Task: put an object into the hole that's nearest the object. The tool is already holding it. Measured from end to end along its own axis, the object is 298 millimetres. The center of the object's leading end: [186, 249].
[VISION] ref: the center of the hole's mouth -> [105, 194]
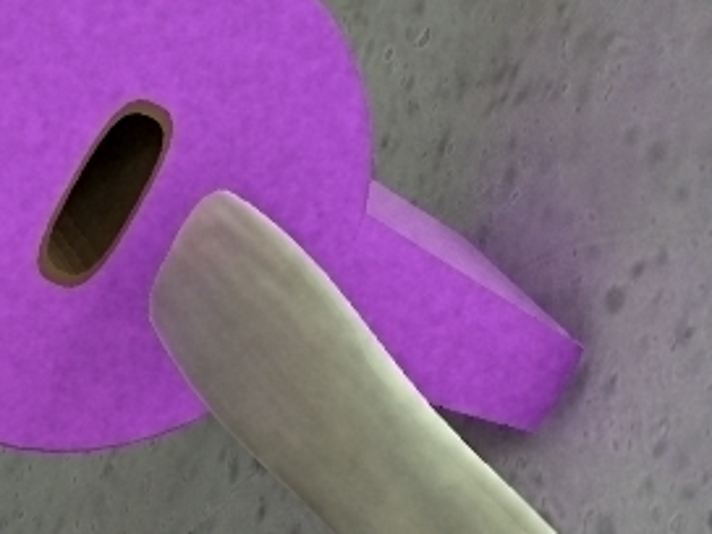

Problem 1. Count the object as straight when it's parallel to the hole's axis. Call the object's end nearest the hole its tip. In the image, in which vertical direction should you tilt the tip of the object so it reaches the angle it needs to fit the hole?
Up
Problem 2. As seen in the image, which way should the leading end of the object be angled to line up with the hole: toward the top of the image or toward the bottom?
top
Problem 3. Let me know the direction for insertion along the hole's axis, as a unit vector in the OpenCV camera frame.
[-0.39, -0.36, 0.85]
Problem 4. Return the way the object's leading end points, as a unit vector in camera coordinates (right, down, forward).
[-0.33, -0.27, 0.91]
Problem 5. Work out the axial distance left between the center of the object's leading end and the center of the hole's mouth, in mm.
18.9 mm
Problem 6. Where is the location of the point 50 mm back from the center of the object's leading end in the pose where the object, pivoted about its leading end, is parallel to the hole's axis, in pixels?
[338, 435]
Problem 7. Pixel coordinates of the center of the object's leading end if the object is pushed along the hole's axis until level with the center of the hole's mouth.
[140, 192]
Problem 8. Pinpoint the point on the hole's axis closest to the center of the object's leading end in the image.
[150, 251]
